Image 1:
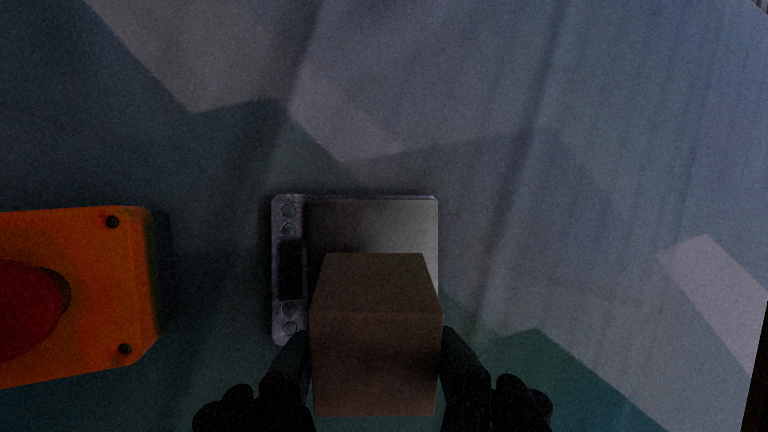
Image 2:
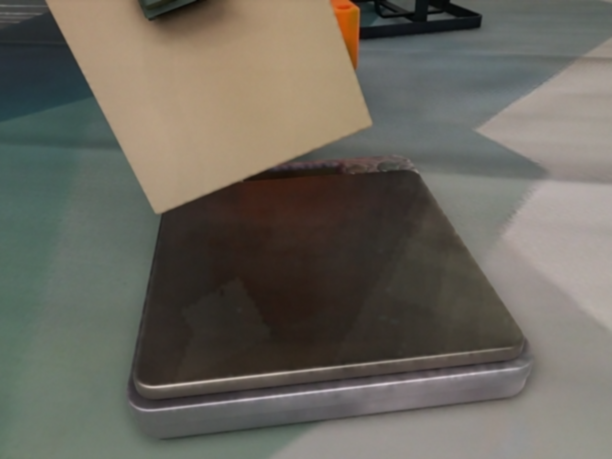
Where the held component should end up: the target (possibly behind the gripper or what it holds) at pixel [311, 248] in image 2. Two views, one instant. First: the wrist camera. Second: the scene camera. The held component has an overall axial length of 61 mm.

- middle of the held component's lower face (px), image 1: (373, 295)
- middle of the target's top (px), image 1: (377, 266)
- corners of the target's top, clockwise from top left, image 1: (306, 197), (439, 198), (439, 326), (307, 342)
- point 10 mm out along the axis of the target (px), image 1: (381, 268)
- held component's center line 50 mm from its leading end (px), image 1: (375, 352)
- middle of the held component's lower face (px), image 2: (262, 150)
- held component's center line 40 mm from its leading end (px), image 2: (206, 19)
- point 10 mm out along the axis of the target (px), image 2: (310, 222)
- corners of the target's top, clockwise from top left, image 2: (167, 186), (417, 166), (535, 346), (126, 392)
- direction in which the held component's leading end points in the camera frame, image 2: [0.37, 0.87, 0.33]
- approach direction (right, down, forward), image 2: [0.03, 0.83, 0.55]
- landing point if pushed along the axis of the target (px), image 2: (268, 233)
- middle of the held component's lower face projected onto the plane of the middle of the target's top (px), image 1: (362, 284)
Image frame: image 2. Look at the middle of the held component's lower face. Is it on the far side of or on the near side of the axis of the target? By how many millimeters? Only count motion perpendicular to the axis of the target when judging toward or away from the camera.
far side, 10.5 mm
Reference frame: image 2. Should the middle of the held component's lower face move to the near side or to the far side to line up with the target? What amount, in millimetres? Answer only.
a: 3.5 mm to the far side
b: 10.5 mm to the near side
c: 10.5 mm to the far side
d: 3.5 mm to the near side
b
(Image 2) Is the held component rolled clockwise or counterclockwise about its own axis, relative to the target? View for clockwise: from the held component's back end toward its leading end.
counterclockwise
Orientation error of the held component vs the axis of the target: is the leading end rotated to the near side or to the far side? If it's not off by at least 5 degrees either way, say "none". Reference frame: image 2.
near side
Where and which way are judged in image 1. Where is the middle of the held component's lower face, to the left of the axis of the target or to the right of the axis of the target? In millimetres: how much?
left, 11.2 mm
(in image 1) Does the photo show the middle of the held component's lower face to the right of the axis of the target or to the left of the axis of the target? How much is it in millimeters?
left, 11.2 mm
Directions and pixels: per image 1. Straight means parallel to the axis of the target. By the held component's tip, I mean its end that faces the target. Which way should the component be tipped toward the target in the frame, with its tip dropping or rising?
dropping
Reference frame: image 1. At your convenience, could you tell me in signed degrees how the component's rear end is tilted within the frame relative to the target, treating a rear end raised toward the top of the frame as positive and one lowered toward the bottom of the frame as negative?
-18°
